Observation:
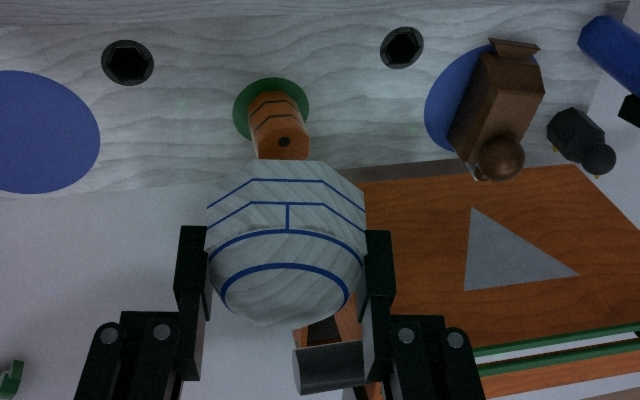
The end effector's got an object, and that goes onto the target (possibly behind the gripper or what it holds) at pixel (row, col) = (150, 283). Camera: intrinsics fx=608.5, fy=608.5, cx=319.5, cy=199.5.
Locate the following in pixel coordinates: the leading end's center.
(286, 208)

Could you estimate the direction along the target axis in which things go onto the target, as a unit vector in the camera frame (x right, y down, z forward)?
[-0.23, -0.63, 0.74]

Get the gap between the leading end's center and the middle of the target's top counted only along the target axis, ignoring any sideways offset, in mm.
23 mm

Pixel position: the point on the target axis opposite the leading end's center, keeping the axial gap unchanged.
(299, 200)

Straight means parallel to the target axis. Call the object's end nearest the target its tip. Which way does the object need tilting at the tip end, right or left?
Left

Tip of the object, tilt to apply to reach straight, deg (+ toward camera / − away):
-9.7°

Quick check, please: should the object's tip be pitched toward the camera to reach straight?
No

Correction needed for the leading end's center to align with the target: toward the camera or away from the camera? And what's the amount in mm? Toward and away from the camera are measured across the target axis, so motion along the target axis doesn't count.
Toward, 1 mm
